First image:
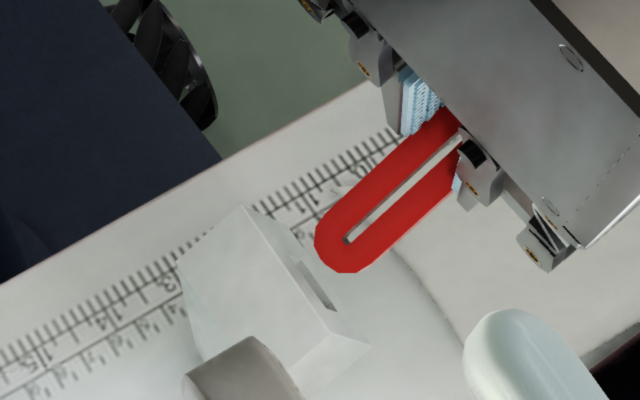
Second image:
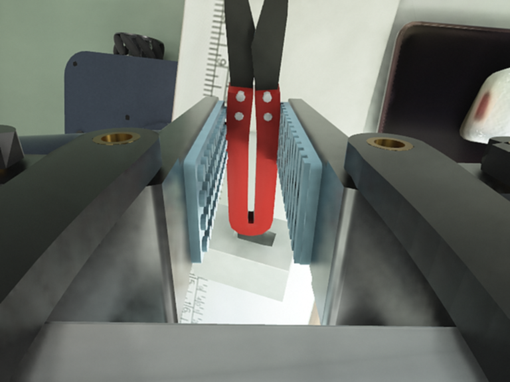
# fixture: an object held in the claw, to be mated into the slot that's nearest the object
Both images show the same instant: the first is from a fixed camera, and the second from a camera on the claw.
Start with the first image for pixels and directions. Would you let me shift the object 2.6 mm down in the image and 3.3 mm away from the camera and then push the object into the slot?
Not yet. Roll the object 17° clockwise, as seen from its rear end. Then make that move, and push it straight in.
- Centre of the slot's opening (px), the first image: x=313, y=283
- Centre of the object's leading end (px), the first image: x=325, y=260
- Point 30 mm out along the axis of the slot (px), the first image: x=393, y=215
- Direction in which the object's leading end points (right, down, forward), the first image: [-0.72, 0.67, 0.18]
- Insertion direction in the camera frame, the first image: [-0.74, 0.64, 0.19]
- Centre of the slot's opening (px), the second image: x=254, y=234
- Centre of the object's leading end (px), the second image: x=250, y=229
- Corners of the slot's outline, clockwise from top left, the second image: x=238, y=222, x=276, y=233, x=271, y=247, x=231, y=236
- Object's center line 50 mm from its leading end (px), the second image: x=253, y=134
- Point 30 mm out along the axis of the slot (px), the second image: x=258, y=187
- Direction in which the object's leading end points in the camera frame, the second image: [-0.03, 0.76, 0.65]
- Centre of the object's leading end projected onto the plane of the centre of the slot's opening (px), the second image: x=249, y=240
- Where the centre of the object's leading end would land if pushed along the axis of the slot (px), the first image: x=305, y=278
